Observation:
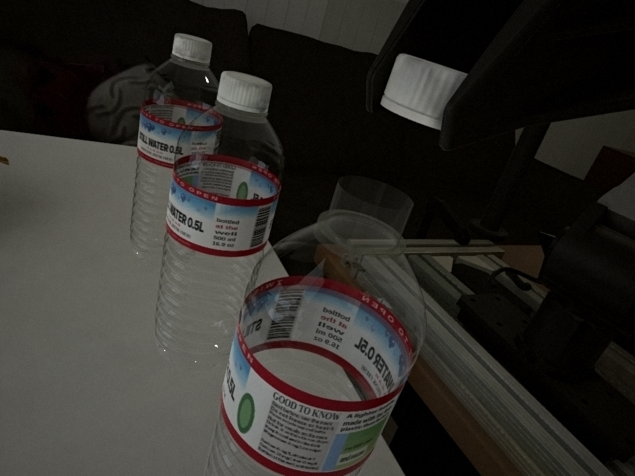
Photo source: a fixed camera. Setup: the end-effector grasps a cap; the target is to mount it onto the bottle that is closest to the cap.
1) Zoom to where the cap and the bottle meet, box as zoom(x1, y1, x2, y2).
zoom(230, 0, 570, 340)
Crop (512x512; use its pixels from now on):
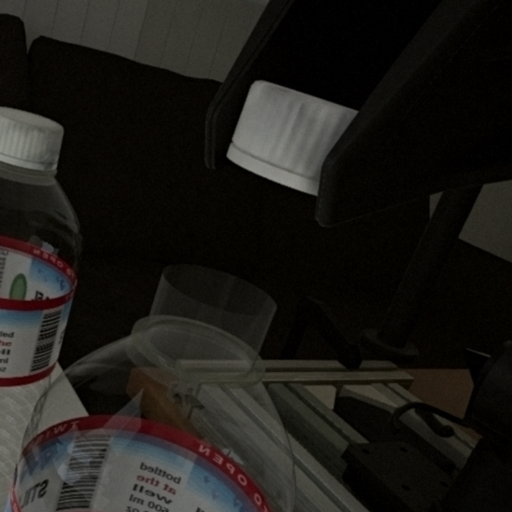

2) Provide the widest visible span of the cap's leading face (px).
148 px

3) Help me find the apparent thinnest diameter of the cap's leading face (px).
19 px

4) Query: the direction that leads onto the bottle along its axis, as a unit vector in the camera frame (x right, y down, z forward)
[-0.27, 0.86, 0.43]

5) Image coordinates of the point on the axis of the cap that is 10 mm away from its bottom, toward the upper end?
(316, 126)

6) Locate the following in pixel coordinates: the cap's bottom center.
(296, 178)

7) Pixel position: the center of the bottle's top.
(199, 345)

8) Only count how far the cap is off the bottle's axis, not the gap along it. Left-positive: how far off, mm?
-6.6 mm

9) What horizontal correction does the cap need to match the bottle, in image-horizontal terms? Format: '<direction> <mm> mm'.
left 6.6 mm

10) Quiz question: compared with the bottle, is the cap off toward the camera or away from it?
Away from it

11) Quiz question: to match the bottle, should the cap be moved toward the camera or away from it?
Toward it

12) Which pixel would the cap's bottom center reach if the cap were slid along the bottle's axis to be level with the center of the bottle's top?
(231, 349)

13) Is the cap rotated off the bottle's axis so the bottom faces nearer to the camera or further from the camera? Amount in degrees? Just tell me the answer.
0°
